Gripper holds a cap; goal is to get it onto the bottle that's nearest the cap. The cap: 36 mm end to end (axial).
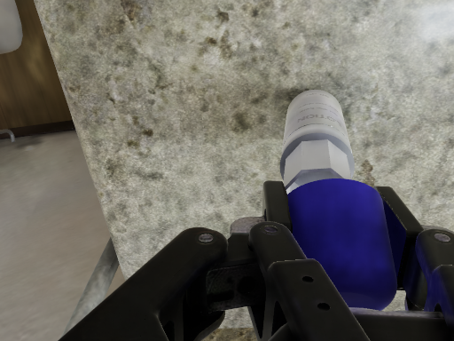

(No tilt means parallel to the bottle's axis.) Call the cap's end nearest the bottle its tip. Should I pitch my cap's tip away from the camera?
Yes.
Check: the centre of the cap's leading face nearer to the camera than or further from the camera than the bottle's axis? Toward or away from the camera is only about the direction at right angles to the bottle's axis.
Nearer
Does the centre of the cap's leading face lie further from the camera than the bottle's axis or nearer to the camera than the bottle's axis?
Nearer
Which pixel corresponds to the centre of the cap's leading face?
(330, 208)
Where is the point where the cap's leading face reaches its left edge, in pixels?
(280, 212)
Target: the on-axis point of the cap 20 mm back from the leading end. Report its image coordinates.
(335, 259)
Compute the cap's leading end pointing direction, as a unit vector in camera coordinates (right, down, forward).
[0.06, -0.78, 0.62]
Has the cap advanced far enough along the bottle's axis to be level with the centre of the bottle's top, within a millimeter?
No
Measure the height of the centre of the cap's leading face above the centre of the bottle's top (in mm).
21.3 mm
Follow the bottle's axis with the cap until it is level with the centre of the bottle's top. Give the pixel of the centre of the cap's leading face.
(327, 183)
